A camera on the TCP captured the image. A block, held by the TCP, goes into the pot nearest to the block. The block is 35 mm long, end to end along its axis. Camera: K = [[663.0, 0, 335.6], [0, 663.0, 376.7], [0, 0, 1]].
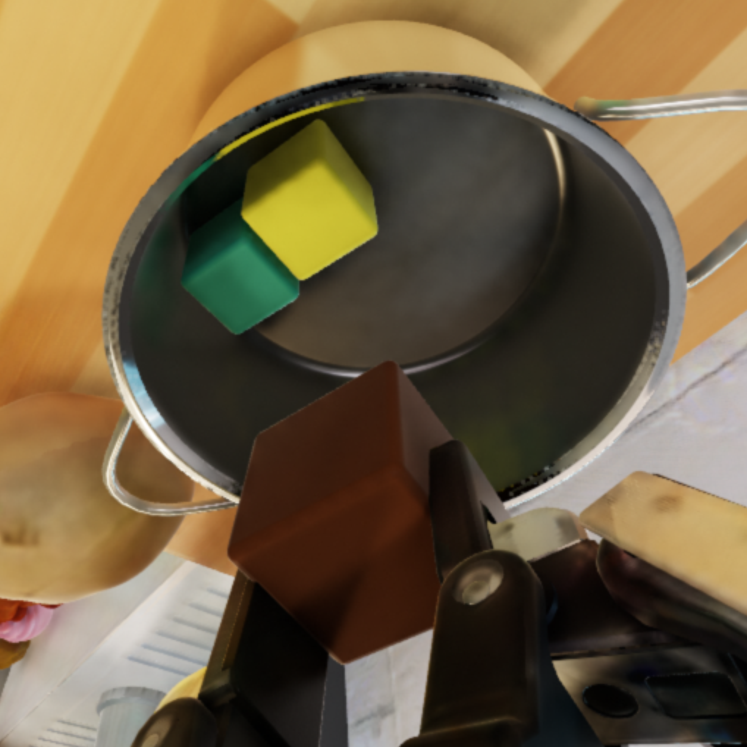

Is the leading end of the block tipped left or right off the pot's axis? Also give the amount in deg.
right, 2.1°
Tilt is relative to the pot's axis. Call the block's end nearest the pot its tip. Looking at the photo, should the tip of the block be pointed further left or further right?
It should be pointed further left.
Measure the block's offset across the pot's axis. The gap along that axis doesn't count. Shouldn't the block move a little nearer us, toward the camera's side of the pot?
Yes
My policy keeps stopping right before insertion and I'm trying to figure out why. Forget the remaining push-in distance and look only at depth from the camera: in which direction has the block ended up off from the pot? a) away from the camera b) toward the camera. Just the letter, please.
a
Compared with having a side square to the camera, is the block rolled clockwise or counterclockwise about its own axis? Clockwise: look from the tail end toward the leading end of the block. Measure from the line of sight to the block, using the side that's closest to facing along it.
counterclockwise
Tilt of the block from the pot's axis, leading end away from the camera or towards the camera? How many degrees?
away, 11.2°
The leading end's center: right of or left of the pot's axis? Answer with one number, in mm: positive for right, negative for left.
-6.8
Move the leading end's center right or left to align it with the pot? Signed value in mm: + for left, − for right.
-6.8
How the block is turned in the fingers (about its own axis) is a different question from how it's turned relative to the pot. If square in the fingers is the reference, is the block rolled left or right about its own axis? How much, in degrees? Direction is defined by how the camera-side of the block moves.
left, 2.0°
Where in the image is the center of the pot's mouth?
(390, 367)
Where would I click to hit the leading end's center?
(367, 453)
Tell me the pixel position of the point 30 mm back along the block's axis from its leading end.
(366, 558)
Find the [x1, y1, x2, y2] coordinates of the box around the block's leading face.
[252, 353, 480, 536]
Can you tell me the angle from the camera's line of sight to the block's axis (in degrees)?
37.2°
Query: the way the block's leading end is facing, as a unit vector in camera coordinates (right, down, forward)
[0.04, -0.51, 0.86]
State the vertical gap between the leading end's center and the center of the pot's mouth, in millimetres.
21.2 mm
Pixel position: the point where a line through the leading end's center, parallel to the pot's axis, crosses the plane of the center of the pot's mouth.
(363, 385)
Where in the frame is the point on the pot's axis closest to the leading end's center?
(398, 434)
